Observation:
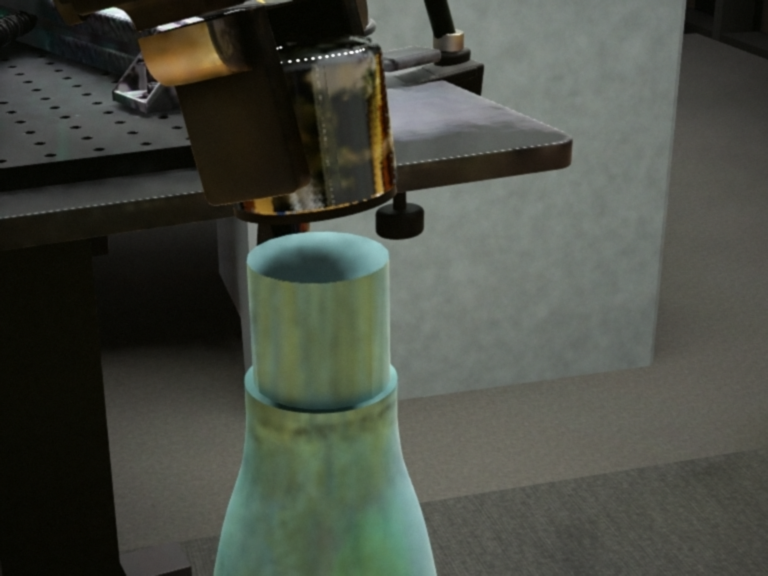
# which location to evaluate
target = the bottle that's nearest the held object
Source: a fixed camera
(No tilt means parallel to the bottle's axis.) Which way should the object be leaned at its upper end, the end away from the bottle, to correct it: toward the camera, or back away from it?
Toward the camera

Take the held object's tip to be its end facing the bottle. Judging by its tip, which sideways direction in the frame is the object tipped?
Right

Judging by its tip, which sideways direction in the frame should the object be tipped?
Left

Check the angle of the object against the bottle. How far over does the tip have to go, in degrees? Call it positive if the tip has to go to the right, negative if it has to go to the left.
-8°
